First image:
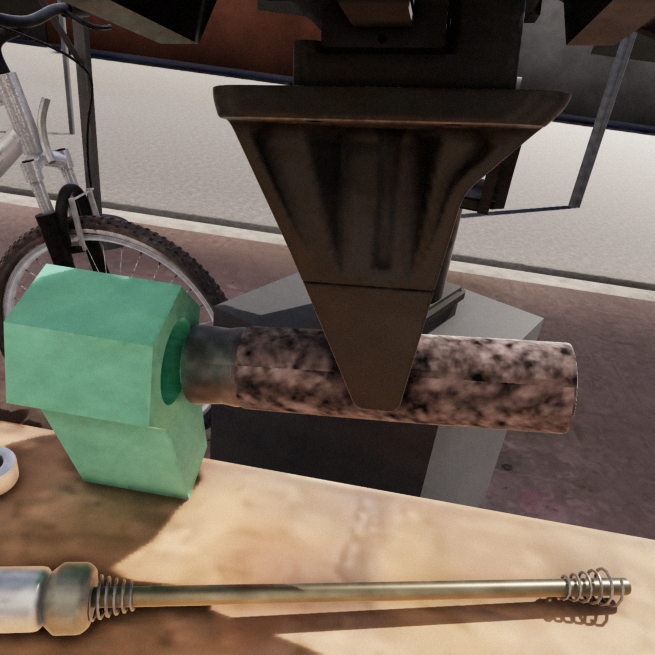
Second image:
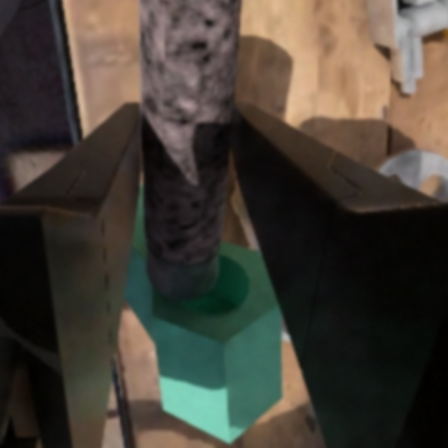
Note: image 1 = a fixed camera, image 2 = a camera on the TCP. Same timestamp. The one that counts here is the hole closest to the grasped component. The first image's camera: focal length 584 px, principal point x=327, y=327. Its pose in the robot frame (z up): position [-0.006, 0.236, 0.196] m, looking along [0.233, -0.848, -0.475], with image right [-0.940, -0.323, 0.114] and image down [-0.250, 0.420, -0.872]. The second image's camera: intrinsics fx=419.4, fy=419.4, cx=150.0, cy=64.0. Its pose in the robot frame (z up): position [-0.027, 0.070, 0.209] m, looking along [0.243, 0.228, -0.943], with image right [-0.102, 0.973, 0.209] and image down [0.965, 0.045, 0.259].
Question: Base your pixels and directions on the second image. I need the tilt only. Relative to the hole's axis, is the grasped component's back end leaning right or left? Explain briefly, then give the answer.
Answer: Leading end at x=181, y=269
50 mm back along its center line: x=185, y=134
If it were straight, that would be at x=167, y=123
The difference has a component of 16.7 px right
At about 3.7 px/mm, that's 16.7 / 3.7 = 4.5 mm
Its back end leans asin(4.5 / 50) = 5° that way, so its leading end points left
Answer: Right
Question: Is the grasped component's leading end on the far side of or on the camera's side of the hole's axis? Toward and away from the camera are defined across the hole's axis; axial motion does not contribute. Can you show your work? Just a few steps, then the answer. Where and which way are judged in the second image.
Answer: The second image: leading end at x=181, y=269, hole at x=210, y=281
The first image: leading end at x=194, y=363, hole at x=176, y=361
Let g be the gap along the axis, d the offset away from the second image's camera, and s the offset to the right in the second image
s ≈ -8.4 mm
In the second image it looks 3.4 mm out along the axis: 0.72 g + 0.7 d + 0.03 s = 3.4
In the first image it looks -0.1 mm across the axis (down is positive): 0.94 d + 0.34 s = -0.1
Solving: g = 2.2 mm, d = 2.9 mm
Answer: Far side
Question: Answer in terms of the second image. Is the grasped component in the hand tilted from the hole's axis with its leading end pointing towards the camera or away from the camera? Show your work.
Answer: Leading end at x=181, y=269
50 mm back along its center line: x=185, y=134
If it were straight, that would be at x=167, y=123
The difference has a component of 10.1 px towards the camera
At about 1.61 px/mm, that's 10.1 / 1.61 = 6.3 mm
Its back end leans asin(6.3 / 50) = 7° that way, so its leading end points away from the camera
Answer: Away
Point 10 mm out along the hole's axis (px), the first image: x=213, y=367
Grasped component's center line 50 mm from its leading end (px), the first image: x=370, y=376
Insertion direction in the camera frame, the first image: [-0.99, -0.16, 0.05]
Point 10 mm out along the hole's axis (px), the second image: x=208, y=254
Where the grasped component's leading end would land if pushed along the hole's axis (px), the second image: x=182, y=275
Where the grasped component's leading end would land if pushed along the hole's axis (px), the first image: x=186, y=362
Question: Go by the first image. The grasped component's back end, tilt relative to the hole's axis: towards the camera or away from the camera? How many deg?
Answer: Towards, 7°
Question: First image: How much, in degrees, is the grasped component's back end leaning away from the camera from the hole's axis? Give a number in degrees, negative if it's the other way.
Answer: -7
